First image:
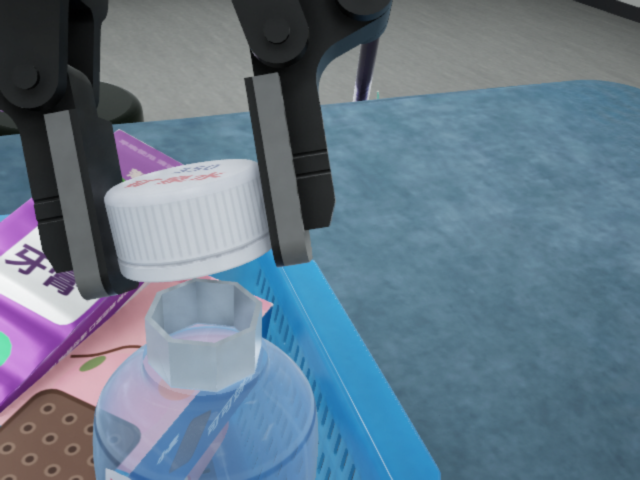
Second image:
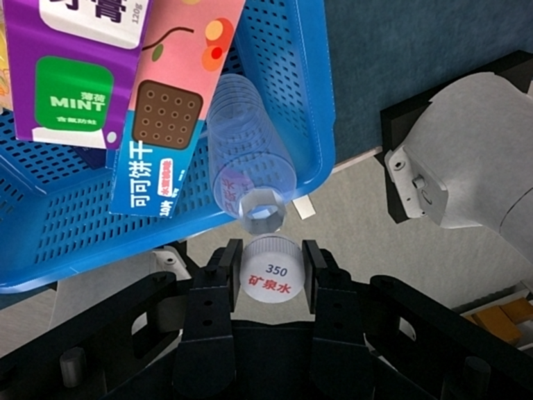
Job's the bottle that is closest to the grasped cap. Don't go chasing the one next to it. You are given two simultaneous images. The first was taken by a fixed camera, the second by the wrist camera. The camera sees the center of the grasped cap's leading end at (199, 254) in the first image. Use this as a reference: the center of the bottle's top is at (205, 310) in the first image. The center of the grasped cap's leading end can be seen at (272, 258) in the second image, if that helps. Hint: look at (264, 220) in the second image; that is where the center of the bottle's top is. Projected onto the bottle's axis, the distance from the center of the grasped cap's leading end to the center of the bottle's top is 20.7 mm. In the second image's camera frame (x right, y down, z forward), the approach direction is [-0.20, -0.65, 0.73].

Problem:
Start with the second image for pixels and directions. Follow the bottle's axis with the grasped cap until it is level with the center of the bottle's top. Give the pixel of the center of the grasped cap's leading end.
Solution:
(264, 230)
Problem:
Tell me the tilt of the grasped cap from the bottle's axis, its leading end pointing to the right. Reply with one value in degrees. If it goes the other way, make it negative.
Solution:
9
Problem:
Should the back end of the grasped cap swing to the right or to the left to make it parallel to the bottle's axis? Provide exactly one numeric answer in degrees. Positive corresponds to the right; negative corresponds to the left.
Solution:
9
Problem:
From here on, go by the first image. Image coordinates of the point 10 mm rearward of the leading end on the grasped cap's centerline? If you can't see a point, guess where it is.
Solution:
(189, 208)
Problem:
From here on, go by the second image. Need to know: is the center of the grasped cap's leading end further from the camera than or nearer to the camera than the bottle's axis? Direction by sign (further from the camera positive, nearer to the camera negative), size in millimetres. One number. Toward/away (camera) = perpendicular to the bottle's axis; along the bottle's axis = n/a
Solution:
8
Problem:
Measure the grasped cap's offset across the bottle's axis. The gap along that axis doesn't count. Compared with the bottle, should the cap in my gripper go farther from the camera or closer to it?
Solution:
It should go closer to the camera.
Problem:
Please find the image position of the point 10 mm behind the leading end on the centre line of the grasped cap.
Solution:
(272, 270)
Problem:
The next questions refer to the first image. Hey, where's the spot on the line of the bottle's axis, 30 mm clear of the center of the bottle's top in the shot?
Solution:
(202, 196)
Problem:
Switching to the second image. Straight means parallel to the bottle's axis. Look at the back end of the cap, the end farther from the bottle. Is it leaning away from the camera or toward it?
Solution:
Toward it
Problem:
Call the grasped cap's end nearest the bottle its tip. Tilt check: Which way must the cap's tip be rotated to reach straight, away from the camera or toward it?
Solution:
The tip must be rotated 17° toward the camera.
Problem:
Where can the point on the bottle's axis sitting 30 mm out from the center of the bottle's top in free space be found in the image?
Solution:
(276, 262)
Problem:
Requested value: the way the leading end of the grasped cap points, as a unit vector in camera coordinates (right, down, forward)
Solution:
[0.01, -0.45, 0.89]
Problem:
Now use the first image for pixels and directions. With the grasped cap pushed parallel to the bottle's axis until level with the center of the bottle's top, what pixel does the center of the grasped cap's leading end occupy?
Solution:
(201, 332)
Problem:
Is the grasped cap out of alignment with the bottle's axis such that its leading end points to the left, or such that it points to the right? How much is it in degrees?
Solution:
11 deg right
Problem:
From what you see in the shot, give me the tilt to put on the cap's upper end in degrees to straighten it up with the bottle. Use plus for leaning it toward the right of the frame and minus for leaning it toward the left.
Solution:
11°
